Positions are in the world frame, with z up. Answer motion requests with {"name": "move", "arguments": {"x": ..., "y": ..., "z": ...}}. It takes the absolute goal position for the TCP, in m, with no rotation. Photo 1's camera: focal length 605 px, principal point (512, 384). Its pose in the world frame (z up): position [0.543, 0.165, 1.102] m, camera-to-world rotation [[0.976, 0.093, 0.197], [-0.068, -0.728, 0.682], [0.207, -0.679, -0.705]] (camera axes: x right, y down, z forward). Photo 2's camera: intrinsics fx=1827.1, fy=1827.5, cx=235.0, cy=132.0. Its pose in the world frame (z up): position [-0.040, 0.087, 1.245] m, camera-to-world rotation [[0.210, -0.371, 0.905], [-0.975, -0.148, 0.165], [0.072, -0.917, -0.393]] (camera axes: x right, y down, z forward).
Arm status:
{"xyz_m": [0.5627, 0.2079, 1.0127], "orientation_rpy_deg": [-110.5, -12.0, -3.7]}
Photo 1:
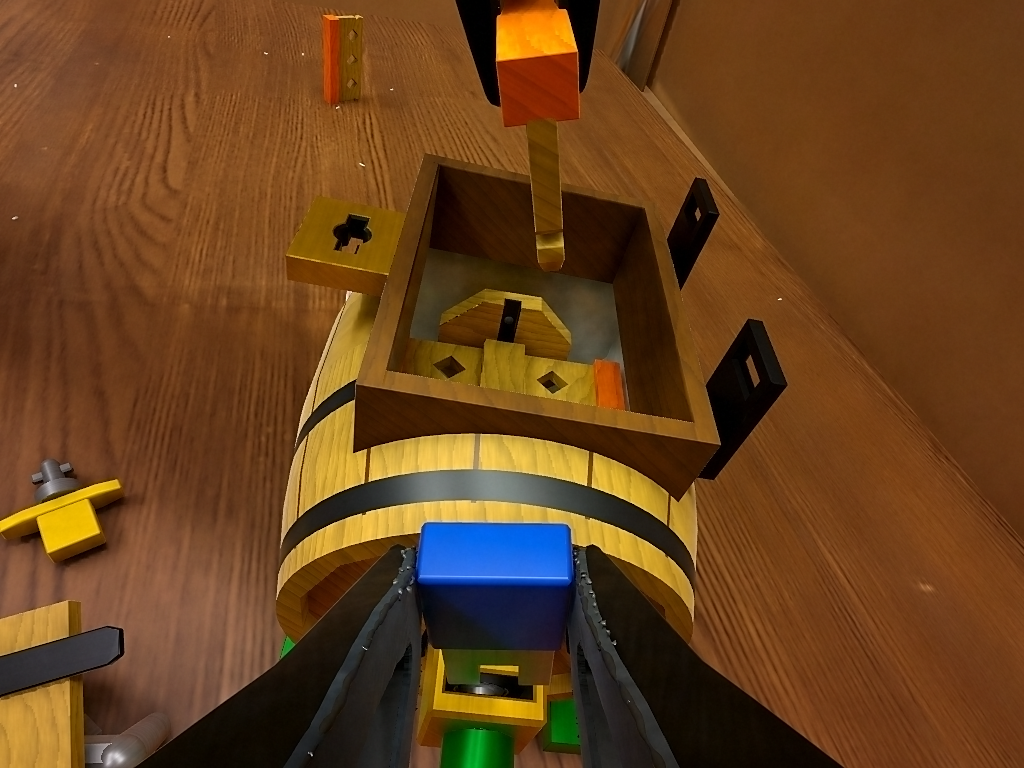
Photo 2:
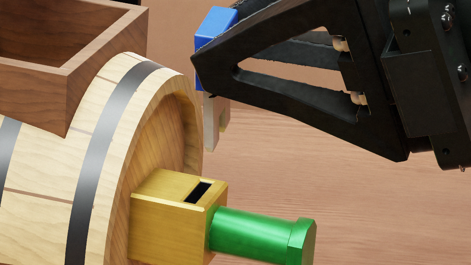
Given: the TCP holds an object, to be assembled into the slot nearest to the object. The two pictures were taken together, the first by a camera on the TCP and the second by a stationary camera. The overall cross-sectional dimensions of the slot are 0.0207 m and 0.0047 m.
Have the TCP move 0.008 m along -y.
{"name": "move", "arguments": {"x": 0.5627, "y": 0.1999, "z": 1.0127}}
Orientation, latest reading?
[-110.5, -12.0, -3.7]
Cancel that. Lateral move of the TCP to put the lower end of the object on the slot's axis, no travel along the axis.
{"name": "move", "arguments": {"x": 0.5655, "y": 0.2145, "z": 1.0127}}
